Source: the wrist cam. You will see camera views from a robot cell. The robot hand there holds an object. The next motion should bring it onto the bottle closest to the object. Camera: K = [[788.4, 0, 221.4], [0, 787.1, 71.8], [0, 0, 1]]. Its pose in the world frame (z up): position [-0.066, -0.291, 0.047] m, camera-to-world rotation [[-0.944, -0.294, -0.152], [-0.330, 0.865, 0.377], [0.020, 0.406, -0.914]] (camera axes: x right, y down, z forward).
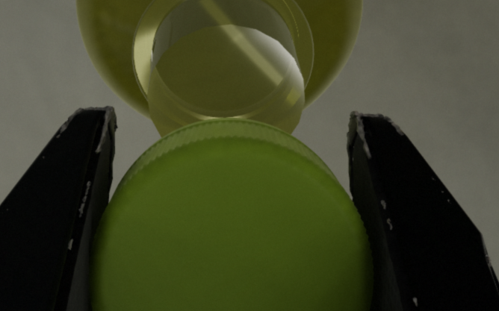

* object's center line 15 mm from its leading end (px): [231, 273]
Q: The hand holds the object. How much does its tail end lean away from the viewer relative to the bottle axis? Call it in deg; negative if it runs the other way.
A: -22
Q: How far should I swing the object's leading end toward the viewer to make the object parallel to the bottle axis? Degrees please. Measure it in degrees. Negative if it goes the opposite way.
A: 22
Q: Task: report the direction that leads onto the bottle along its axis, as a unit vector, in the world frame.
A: [0.00, 0.00, -1.00]
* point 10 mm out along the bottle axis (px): [228, 129]
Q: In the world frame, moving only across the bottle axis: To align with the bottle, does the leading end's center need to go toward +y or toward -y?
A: -y
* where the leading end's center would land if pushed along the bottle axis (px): [223, 125]
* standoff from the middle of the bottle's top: 29.1 mm
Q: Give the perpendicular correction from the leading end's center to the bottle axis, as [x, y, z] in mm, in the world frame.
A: [1.1, -4.5, 0.0]
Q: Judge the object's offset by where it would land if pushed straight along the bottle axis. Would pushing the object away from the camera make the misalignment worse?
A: Yes
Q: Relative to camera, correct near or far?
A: Near
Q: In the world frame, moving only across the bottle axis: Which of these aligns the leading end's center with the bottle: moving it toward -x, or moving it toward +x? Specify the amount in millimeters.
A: +x, 1.1 mm
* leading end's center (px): [228, 236]
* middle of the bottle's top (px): [226, 98]
